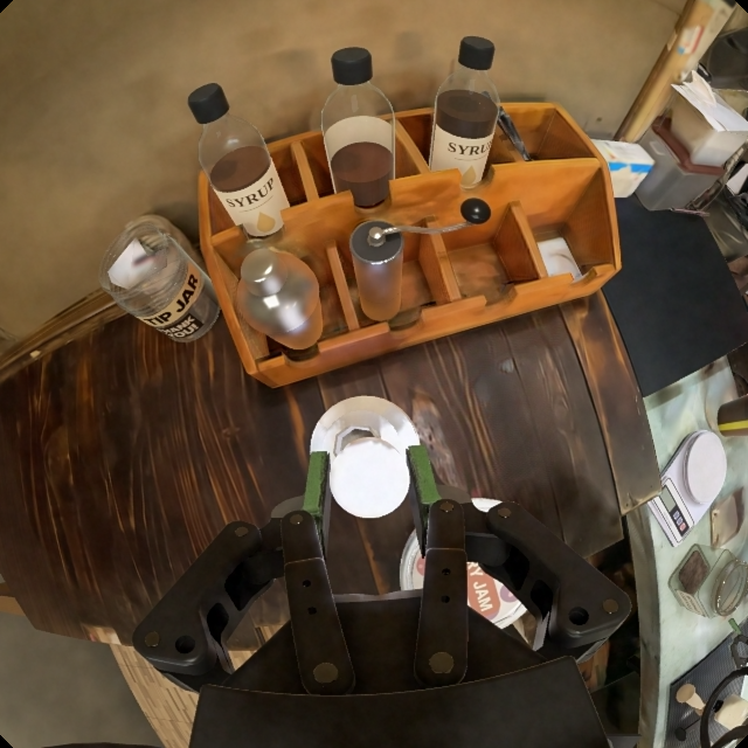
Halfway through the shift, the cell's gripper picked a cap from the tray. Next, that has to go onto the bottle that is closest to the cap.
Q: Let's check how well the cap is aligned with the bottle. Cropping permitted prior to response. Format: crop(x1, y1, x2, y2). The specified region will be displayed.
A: crop(290, 410, 430, 550)
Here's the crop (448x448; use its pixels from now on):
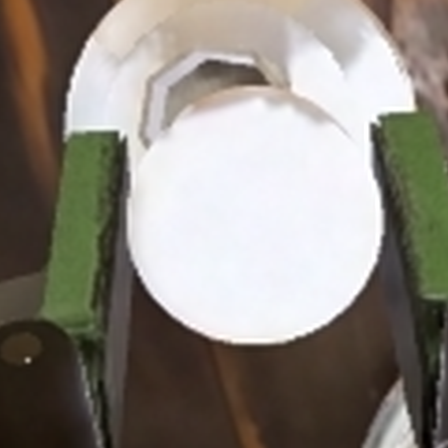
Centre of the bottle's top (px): [214, 119]
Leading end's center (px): [255, 198]
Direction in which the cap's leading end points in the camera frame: [0.00, 0.10, 0.99]

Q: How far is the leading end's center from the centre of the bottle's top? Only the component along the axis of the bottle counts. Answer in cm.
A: Can't tell exactly from nearly end-on: about 2.50 to 4.60 cm. A look from the side would help.
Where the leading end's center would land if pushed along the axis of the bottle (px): [265, 191]
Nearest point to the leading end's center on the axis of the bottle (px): [194, 113]

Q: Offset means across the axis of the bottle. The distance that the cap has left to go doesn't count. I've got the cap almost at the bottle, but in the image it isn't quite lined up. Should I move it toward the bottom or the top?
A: top

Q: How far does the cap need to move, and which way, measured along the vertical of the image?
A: 12.4 mm toward the top

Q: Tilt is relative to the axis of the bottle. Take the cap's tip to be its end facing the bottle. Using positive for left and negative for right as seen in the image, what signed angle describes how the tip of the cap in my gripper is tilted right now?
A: 3°

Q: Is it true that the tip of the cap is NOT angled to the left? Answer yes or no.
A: no

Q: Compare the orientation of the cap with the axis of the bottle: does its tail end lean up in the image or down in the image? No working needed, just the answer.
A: Down

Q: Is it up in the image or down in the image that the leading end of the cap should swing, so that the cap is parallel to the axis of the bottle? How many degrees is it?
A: Down, 7 degrees
